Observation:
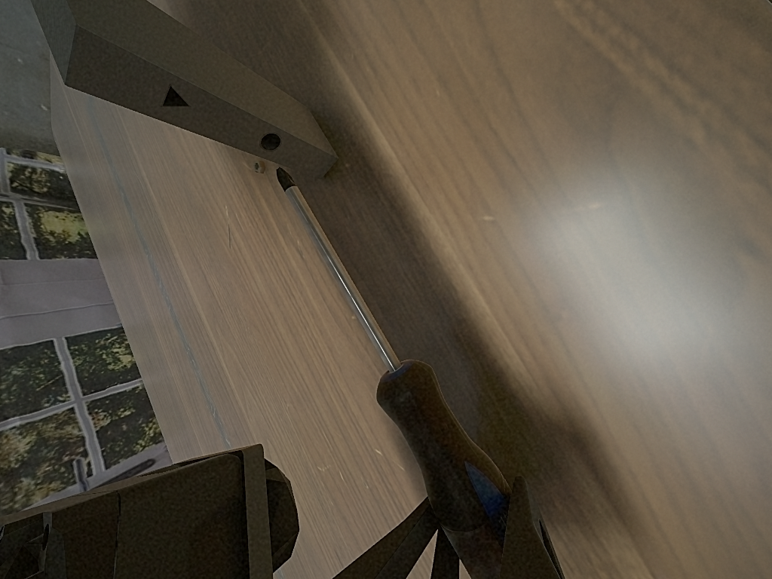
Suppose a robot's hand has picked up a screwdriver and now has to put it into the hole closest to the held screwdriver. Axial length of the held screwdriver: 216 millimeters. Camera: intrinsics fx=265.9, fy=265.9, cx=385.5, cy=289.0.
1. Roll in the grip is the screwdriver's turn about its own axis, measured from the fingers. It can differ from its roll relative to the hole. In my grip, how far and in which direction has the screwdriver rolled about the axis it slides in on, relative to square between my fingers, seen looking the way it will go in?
13° clockwise
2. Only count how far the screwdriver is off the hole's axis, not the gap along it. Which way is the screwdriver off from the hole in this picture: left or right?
left
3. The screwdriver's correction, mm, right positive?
2.7 mm
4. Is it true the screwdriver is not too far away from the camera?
Yes
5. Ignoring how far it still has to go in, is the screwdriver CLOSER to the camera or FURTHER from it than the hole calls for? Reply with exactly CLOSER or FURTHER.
CLOSER
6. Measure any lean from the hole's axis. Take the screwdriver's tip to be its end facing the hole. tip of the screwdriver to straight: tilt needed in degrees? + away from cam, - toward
+9°
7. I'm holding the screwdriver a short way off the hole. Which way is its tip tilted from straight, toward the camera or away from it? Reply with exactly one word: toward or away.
toward
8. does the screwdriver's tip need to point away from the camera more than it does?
yes
